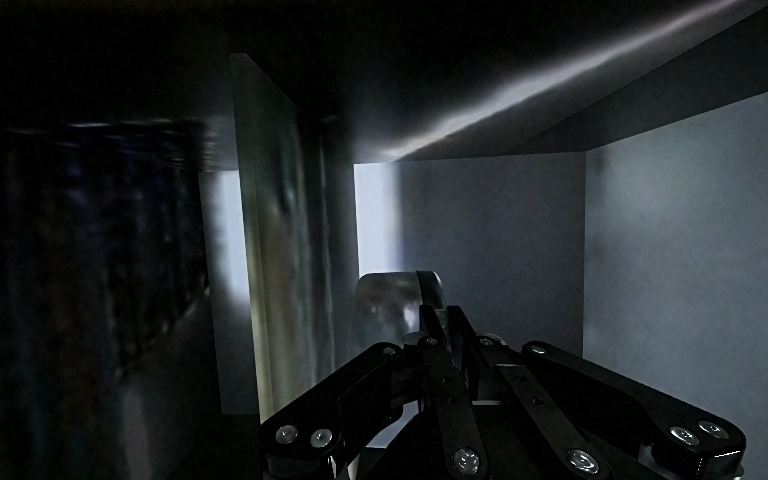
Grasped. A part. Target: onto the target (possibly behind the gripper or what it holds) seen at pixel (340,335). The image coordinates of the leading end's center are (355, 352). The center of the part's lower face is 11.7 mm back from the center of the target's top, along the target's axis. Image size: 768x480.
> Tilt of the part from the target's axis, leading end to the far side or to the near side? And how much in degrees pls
near side, 4.8°
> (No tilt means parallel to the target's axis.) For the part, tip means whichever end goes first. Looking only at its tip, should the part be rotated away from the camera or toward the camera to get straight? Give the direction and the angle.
Away from the camera, 4.8°
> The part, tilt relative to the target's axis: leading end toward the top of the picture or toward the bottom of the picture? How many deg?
up, 1.1°
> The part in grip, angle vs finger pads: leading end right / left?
left
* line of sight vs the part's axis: 85.9°
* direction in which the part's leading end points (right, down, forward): [-1.00, -0.01, -0.02]
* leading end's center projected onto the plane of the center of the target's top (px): (340, 352)
